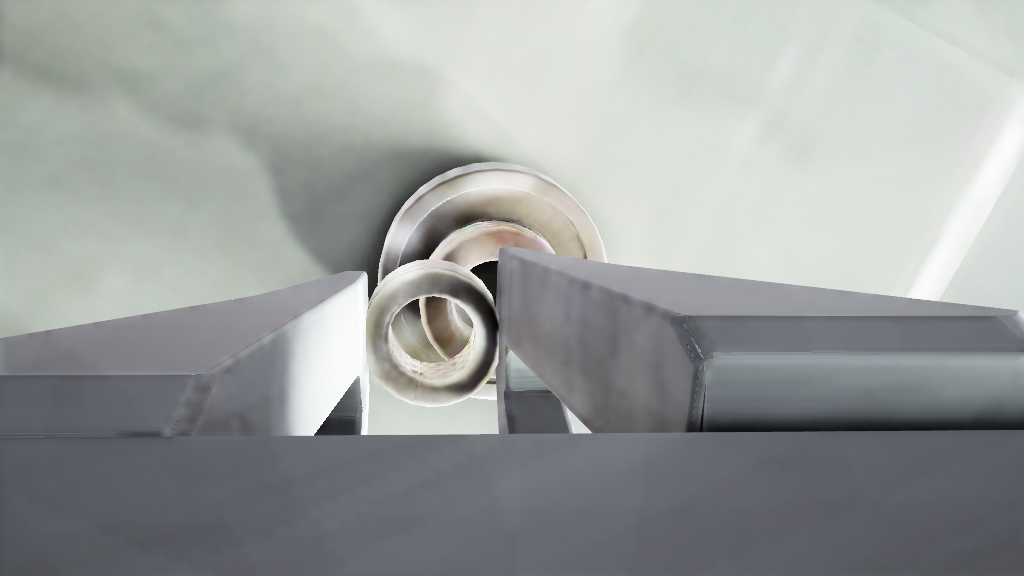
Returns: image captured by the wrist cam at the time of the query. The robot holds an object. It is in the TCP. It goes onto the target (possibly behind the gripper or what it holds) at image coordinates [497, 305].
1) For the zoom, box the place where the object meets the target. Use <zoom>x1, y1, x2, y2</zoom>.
<zoom>190, 116, 650, 576</zoom>
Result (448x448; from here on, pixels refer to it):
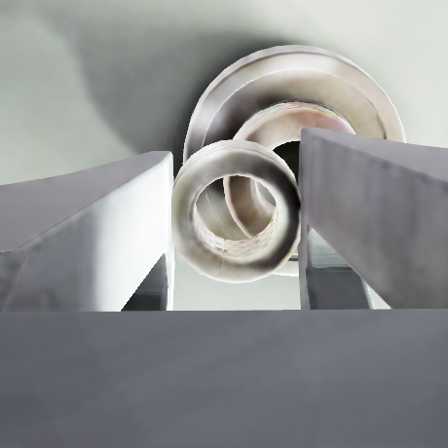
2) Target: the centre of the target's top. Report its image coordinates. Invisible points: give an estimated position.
(299, 184)
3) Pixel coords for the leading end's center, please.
(235, 201)
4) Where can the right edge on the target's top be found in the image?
(374, 182)
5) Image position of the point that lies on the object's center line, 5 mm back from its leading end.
(236, 210)
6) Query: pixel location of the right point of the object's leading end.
(300, 200)
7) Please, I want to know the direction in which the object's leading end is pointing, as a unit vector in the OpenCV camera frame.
[-0.08, -0.19, 0.98]
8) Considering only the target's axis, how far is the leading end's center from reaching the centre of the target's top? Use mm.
Hard to tell from nearly end-on: roughly 0 to 5 mm. A look from the side would help.
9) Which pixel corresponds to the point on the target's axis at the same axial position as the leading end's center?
(300, 187)
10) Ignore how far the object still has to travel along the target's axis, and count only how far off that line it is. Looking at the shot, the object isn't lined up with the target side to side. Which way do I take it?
Right
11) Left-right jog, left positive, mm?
-8.0 mm
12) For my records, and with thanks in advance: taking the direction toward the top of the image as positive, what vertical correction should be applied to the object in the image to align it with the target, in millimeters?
+1.7 mm
